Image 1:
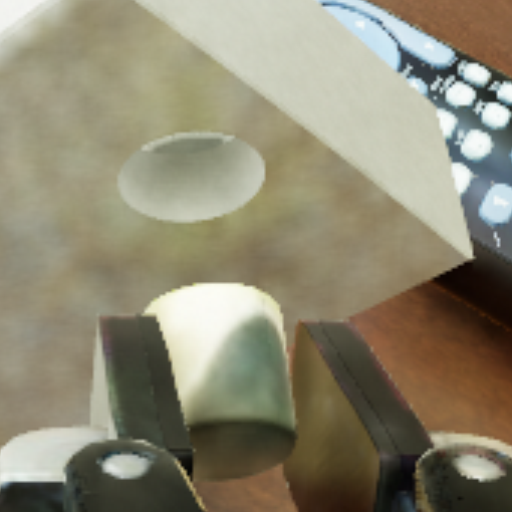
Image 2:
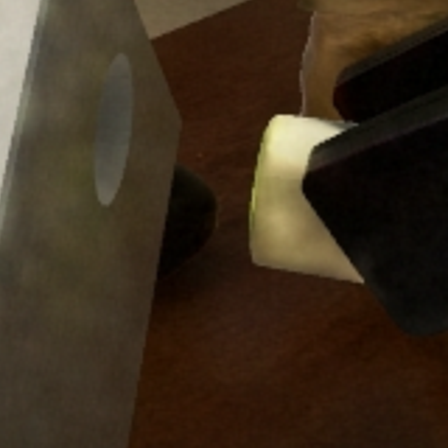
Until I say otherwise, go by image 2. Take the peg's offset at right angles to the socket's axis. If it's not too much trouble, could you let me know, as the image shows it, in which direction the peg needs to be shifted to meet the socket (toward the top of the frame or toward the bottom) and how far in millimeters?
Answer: Toward the top of the frame, 5.2 mm

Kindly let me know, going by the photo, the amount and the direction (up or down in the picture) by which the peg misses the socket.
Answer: Down, 5.2 mm

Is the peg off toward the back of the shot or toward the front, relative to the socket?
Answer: Toward the back

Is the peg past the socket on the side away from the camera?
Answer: Yes

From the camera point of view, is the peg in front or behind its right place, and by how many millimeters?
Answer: Behind, 4.2 mm
